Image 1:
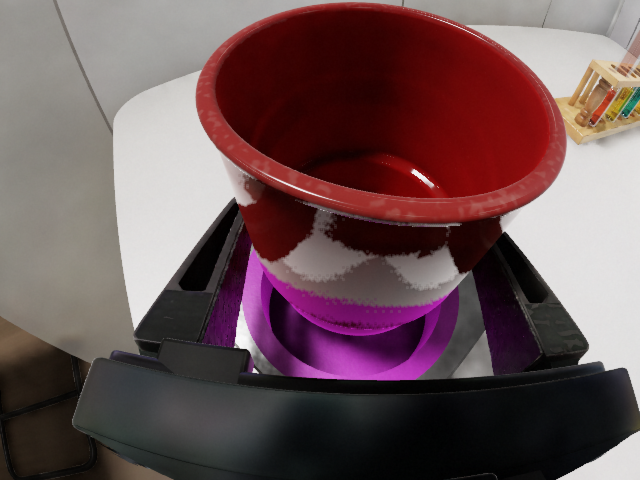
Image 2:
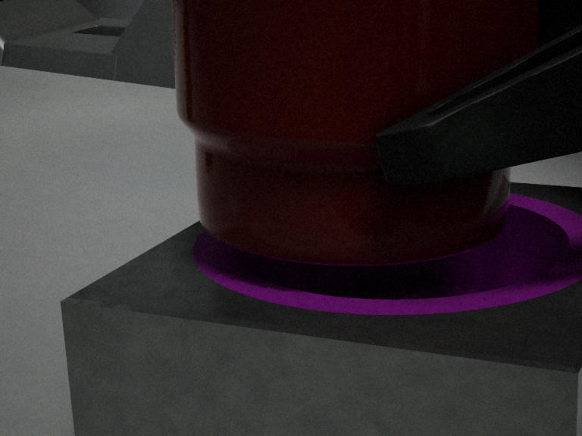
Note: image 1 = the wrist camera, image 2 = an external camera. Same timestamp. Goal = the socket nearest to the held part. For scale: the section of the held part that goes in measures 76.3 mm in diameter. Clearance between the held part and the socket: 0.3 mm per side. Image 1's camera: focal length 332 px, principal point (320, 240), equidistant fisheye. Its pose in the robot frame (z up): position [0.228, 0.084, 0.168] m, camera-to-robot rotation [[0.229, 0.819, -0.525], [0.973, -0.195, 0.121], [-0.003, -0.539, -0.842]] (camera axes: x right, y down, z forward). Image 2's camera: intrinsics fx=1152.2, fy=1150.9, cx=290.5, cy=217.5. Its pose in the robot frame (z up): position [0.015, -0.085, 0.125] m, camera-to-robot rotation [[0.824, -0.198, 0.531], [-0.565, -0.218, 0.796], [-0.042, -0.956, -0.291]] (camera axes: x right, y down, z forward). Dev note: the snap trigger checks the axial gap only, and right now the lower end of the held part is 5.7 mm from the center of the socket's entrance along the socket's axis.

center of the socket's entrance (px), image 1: (352, 284)
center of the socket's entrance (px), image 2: (396, 238)
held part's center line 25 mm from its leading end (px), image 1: (363, 223)
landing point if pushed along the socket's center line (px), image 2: (352, 243)
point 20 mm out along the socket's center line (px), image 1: (357, 261)
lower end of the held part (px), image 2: (351, 219)
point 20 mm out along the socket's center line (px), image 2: (395, 153)
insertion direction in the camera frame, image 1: [0.00, 0.54, 0.84]

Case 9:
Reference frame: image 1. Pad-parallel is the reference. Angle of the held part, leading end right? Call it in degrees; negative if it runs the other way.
-0.6

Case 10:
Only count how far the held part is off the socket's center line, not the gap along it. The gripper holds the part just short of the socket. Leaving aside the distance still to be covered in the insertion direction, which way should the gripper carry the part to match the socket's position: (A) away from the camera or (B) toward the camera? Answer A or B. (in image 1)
B
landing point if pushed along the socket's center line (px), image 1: (355, 262)
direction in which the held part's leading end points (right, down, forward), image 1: [0.01, 0.51, 0.86]

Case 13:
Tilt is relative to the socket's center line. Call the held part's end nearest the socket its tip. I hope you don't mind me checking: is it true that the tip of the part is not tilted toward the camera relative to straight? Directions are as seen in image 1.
Yes

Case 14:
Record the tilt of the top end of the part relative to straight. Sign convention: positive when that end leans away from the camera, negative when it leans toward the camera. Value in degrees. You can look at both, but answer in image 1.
-2.1°
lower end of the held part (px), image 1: (357, 256)
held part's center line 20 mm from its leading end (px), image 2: (352, 132)

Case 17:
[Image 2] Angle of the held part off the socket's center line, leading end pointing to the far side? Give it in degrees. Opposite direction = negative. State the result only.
-0.8

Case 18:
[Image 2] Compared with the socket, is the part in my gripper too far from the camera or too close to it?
It's too close to the camera.

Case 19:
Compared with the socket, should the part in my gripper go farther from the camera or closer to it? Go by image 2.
It should go farther from the camera.
